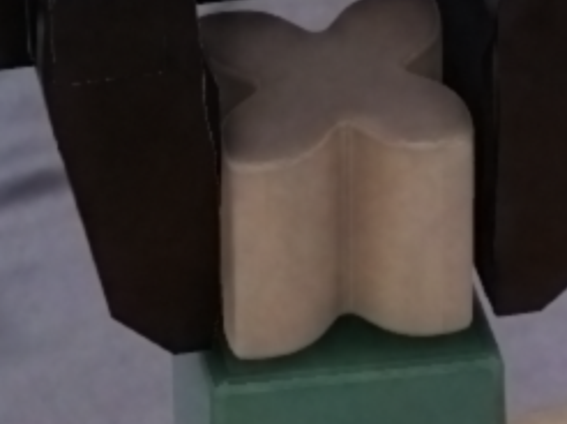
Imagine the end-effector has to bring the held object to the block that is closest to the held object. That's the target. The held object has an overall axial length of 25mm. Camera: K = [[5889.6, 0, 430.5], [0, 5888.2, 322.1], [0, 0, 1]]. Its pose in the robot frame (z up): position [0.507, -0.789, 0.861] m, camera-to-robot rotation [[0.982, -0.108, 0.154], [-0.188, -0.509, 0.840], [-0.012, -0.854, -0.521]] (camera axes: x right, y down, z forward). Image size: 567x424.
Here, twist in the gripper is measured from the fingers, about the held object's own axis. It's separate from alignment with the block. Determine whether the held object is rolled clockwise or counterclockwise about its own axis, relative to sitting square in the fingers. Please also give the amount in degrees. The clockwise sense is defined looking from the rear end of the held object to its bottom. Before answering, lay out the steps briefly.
Across its bottom, its midline runs from (211, 286) to (455, 256)
Square in the fingers, that would run from (212, 288) to (454, 255)
So it's rolled about 1° clockwise
Answer: clockwise, 1°
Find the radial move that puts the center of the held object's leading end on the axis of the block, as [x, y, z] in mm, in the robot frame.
[-0.3, 0.0, 0.0]
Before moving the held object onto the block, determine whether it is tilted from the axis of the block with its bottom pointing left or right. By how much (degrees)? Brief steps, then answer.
Bottom at (333, 271)
20 mm back along its center line: (331, 113)
If it were straight, that would be at (329, 94)
The difference has a component of 1.8 px right
At about 10.32 px/mm, that's 1.8 / 10.32 = 0.2 mm
Its rear end leans asin(0.2 / 20) = 1° that way, so its bottom points left
Answer: left, 1°
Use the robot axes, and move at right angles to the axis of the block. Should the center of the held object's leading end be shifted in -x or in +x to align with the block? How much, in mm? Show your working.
Move right ≈ -0.3 mm, along [0.99, -0.16, 0.00]
Move away from the camera ≈ -0.1 mm, along [0.16, 0.99, 0.00]
x: -0.3 × 0.99 + -0.1 × 0.16 = -0.3 mm
Answer: -x, 0.3 mm
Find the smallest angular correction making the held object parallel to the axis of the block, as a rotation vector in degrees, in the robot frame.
[-9, 1, 0]
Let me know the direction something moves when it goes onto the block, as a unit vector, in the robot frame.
[0.00, 0.00, -1.00]
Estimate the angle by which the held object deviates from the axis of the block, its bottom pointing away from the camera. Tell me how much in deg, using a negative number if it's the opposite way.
10
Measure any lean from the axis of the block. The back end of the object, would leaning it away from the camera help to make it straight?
Yes
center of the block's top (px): (331, 292)
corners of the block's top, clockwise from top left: (166, 235), (446, 205), (502, 351), (211, 383)
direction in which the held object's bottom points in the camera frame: [0.00, 0.76, 0.65]
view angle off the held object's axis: 50°
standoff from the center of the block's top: 2.4 mm
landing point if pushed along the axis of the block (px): (334, 292)
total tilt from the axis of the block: 10°
